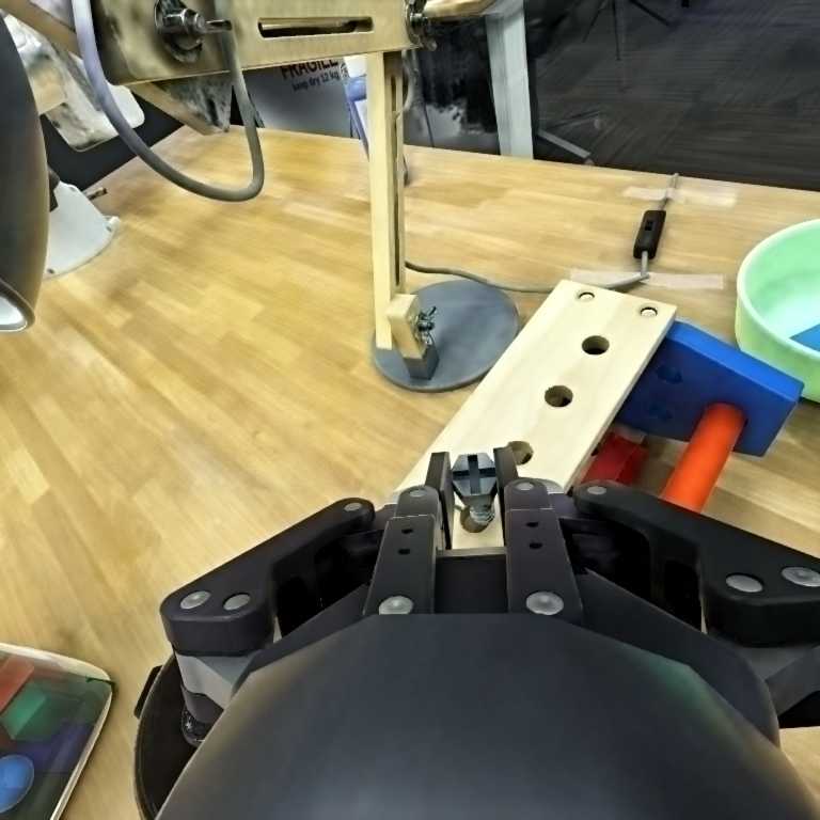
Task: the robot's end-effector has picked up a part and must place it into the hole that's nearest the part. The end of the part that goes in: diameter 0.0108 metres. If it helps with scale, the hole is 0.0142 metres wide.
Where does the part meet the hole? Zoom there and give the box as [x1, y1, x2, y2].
[430, 450, 540, 560]
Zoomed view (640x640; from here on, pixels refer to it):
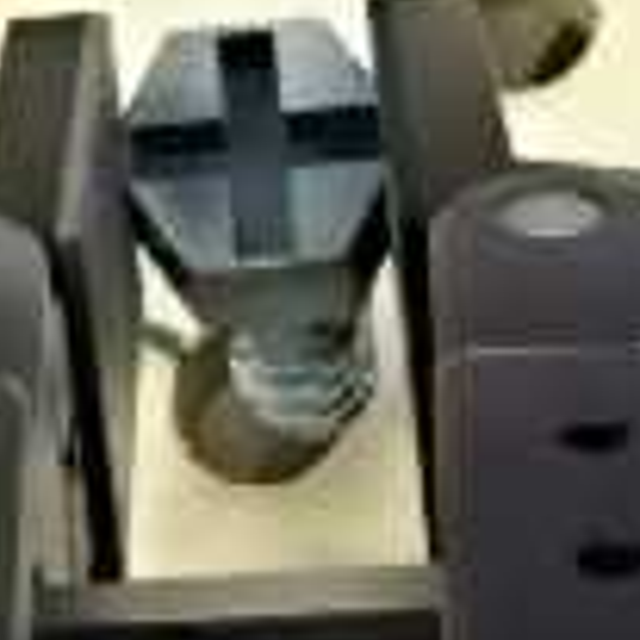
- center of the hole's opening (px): (259, 397)
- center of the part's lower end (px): (312, 397)
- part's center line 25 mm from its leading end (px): (287, 287)
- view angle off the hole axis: 25.0 degrees
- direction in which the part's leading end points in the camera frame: [0.20, 0.51, 0.84]
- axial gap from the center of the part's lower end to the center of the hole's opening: 2 mm
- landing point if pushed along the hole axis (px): (316, 407)
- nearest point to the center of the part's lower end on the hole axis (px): (255, 387)
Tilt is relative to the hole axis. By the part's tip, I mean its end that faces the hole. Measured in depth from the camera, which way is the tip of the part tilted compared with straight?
Away from the camera
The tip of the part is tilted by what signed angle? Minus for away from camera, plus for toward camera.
-6.6°
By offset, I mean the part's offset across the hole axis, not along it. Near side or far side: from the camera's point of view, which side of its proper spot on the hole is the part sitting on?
Near side
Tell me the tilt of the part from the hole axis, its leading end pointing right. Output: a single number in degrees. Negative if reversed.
-2.1
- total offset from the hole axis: 5 mm
